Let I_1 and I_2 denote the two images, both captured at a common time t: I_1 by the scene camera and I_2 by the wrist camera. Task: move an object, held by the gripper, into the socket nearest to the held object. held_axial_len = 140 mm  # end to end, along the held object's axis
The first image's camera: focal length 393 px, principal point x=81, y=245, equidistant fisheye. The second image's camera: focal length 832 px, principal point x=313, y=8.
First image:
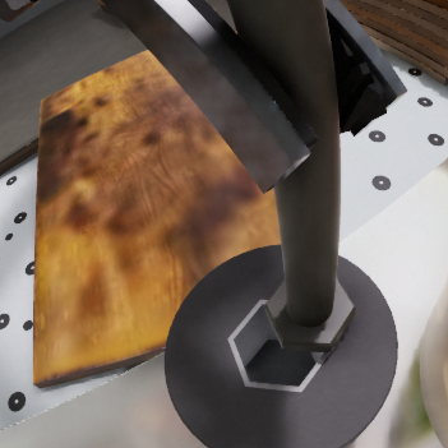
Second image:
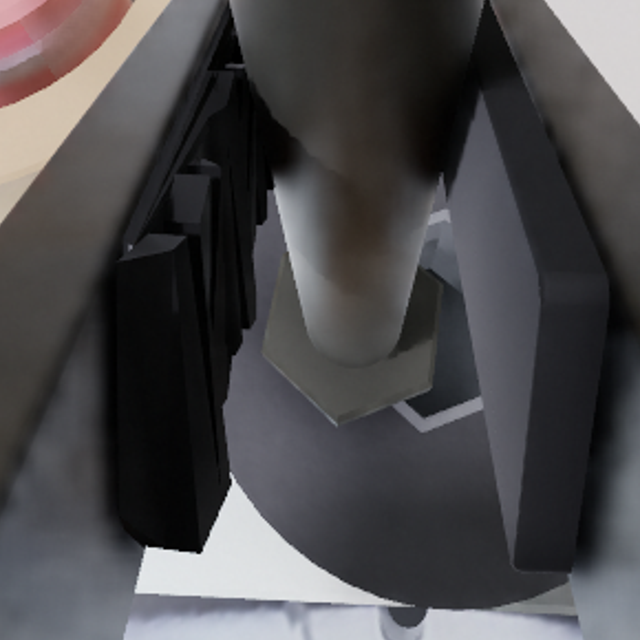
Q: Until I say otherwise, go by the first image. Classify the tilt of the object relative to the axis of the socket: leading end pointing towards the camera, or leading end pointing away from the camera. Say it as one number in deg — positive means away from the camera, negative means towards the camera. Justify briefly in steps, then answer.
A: If it were straight, the object would be seen about 27° from end-on
It's seen about 27° from end-on
Its back end leans 27 - 27 = 0°
Answer: 0

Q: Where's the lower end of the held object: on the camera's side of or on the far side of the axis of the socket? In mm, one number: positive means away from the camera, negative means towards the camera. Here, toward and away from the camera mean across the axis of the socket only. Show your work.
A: The first image: leading end at x=309, y=314, socket at x=280, y=343
The second image: leading end at x=353, y=324, socket at x=434, y=313
Let g be the gap along the axis, d the offset away from the first image's camera, and s the offset to the right in the first image
s ≈ 11.0 mm
In the first image it looks 8.8 mm out along the axis: 0.39 g + 0.92 d - 0.09 s = 8.8
In the second image it looks -7.9 mm out along the axis: 0.24 g - 0.96 d + 0.15 s = -7.9
Solving: g = 1.0 mm, d = 10.2 mm
Answer: 10.2

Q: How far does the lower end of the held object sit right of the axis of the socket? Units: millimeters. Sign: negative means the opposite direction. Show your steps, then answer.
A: Leading end at x=309, y=314, socket at x=280, y=343
Gap along the axis ≈ 0.9 mm
Pushed straight in, it lands at x=309, y=315
Its miss has a component of 29.5 px right
Scale that way ≈ 2.67 px/mm
Offset = 29.5 / 2.67 = 11.0 mm
Answer: 11.0

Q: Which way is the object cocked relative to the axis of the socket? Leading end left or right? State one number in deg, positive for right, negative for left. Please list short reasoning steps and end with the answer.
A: Leading end at x=309, y=314
50 mm back along its center line: x=308, y=225
If it were straight, that would be at x=310, y=226
The difference has a component of 2.2 px left
At about 3.63 px/mm, that's 2.2 / 3.63 = 0.6 mm
Its back end leans asin(0.6 / 50) = 1° that way, so its leading end points right
Answer: 1
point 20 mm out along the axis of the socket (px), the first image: x=278, y=318
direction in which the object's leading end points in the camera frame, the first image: [0.46, 0.60, 0.65]
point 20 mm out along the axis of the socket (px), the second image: x=446, y=284
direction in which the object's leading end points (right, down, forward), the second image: [0.03, 0.53, 0.85]
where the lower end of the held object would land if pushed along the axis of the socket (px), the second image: x=353, y=325

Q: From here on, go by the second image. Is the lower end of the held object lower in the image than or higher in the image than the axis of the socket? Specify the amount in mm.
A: 2.1 mm lower

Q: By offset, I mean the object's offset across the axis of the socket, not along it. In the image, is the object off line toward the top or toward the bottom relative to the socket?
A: Toward the bottom

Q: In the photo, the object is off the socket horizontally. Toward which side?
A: The left side

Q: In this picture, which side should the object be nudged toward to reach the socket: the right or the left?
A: It should be nudged toward the right.
